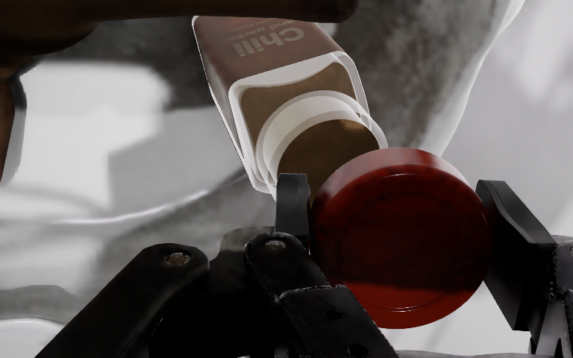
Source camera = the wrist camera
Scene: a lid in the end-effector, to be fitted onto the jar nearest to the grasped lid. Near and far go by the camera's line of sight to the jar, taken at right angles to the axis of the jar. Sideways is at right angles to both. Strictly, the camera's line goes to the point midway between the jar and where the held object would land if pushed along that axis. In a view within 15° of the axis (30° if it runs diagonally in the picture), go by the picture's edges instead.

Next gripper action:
Tilt the lid's back end 6 degrees right and 19 degrees farther from the camera, pivoting on its leading end. Move the lid 4.8 mm left and 3.2 mm closer to the camera. Then guide it straight on.
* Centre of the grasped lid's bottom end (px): [392, 227]
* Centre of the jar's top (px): [330, 168]
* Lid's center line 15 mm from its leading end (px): [403, 253]
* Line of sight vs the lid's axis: 26 degrees
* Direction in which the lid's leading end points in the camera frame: [-0.01, -0.34, 0.94]
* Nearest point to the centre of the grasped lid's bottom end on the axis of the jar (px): [372, 230]
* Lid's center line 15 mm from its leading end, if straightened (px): [418, 263]
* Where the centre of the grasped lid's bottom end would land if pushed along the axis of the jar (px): [348, 166]
